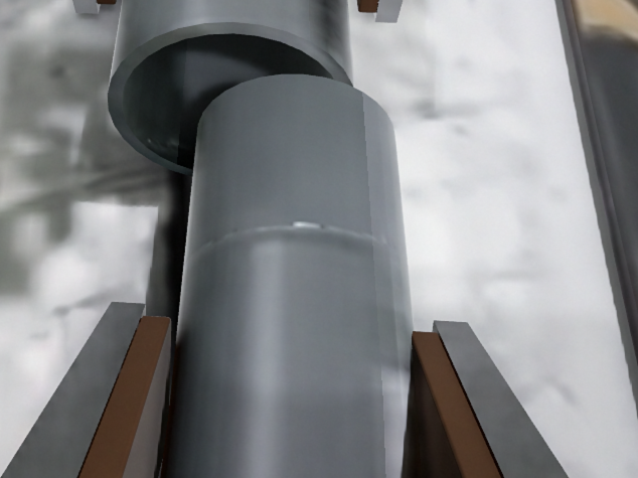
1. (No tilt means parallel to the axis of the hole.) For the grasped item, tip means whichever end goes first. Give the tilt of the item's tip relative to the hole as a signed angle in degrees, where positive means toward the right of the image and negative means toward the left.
+3°
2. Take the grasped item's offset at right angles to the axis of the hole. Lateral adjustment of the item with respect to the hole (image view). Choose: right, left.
Left
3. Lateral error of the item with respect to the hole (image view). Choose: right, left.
Right
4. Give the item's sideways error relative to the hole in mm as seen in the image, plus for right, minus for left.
+8.5 mm
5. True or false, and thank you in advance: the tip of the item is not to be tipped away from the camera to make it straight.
True
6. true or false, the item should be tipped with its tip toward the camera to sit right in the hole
true
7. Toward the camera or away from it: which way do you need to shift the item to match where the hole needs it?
Toward
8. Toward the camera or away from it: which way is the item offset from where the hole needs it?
Away
